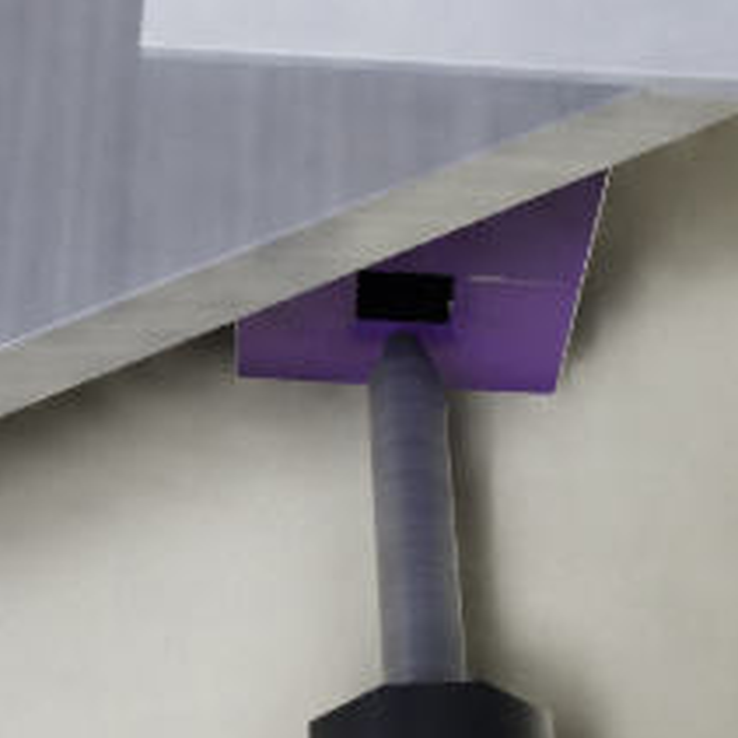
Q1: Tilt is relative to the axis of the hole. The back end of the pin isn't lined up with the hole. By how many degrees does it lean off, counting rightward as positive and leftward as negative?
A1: +5°
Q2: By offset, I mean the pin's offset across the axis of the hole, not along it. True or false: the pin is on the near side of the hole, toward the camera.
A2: False
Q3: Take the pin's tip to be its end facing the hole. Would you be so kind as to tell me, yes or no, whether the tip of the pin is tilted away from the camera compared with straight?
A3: Yes
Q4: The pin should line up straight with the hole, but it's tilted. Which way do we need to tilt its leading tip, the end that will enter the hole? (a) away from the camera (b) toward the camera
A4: b
